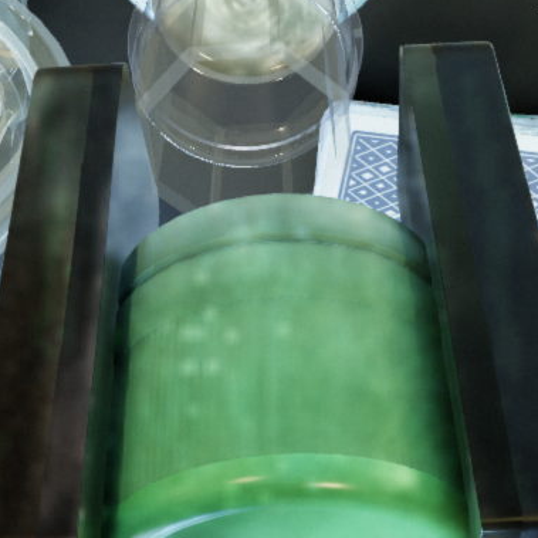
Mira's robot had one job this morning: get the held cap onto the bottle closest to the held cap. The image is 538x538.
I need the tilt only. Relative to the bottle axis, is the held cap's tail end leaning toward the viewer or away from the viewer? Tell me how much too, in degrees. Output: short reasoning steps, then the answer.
Leading end at (278, 294)
10 mm back along its center line: (283, 416)
If it were straight, that would be at (281, 390)
The difference has a component of 31.2 px away from the viewer
At about 10.79 px/mm, that's 31.2 / 10.79 = 2.9 mm
Its tail end leans asin(2.9 / 10) = 17° that way, so its leading end points toward the viewer
Answer: Away, 17 deg
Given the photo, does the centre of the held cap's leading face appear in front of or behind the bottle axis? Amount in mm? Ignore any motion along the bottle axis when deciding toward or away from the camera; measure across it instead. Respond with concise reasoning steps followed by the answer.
Leading end at (278, 294), bottle at (243, 140)
Gap along the axis ≈ 14.7 mm
Pushed straight on, it lands at (275, 188)
Its miss has a component of 48.2 px away from the viewer
Scale that way ≈ 9.37 px/mm
Offset = 48.2 / 9.37 = 5.1 mm
Answer: Behind, 5.1 mm
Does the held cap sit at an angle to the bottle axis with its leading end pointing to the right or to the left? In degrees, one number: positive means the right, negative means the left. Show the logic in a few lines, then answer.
Leading end at (278, 294)
10 mm back along its center line: (283, 416)
If it were straight, that would be at (281, 390)
The difference has a component of 3.0 px to the right
At about 14.18 px/mm, that's 3.0 / 14.18 = 0.2 mm
Its tail end leans asin(0.2 / 10) = 1° that way, so its leading end points to the left
Answer: -1
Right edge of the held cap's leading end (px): (440, 290)
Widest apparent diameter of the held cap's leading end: 326 px
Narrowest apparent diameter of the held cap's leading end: 189 px
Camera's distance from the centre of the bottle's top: 9.2 cm
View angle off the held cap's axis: 57 deg
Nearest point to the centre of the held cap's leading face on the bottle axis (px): (241, 241)
